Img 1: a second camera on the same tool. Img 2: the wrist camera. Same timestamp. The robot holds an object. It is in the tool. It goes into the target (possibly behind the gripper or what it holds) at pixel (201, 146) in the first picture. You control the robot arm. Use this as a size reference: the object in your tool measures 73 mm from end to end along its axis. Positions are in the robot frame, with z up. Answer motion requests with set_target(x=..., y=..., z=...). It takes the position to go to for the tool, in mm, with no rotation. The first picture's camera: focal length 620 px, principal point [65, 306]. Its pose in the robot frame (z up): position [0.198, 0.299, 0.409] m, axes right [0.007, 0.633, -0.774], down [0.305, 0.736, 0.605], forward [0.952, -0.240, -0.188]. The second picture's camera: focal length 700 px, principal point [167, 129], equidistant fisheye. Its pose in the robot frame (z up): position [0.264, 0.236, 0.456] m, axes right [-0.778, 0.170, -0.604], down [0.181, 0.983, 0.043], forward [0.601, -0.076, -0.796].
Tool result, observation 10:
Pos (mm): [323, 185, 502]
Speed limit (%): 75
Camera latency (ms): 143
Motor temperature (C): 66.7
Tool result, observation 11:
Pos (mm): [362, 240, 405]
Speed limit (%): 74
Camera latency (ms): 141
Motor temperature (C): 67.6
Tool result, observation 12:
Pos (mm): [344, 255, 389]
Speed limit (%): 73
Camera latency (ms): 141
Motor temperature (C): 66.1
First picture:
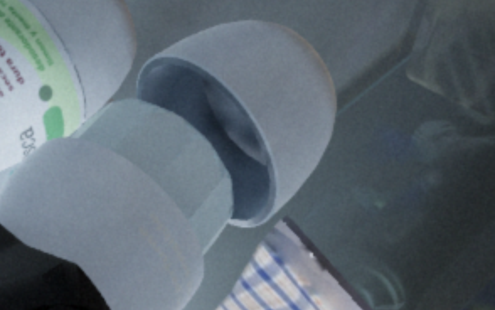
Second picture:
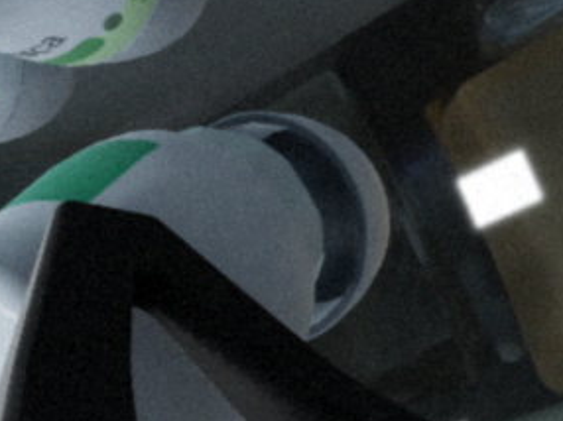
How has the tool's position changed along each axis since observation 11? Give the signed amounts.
[-18, 15, -16]
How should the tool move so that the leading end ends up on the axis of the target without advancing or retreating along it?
set_target(x=342, y=257, z=389)
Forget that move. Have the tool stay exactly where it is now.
set_target(x=344, y=255, z=389)
